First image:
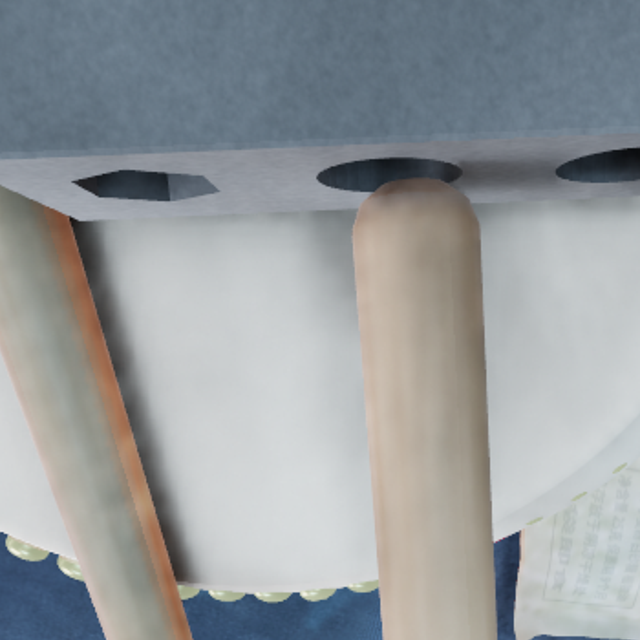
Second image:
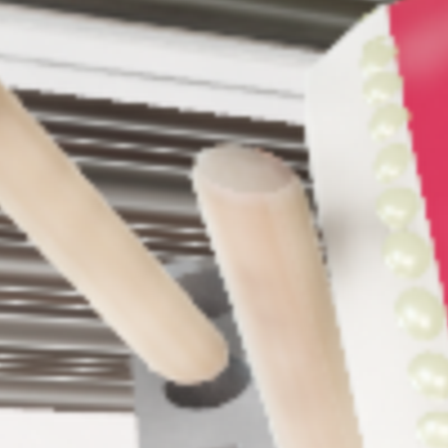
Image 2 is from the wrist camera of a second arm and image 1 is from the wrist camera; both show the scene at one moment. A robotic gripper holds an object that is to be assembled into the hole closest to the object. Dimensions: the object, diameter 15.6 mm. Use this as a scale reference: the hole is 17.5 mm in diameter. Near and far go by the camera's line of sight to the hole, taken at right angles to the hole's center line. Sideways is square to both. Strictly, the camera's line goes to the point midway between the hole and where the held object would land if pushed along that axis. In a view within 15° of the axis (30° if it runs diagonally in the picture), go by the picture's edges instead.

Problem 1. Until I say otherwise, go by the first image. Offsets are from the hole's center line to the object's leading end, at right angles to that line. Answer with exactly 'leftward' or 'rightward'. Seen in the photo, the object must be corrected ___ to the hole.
leftward
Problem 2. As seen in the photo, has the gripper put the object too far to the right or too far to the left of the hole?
It has put it too far to the right.
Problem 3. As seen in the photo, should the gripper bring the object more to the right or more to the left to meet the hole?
It should bring it more to the left.
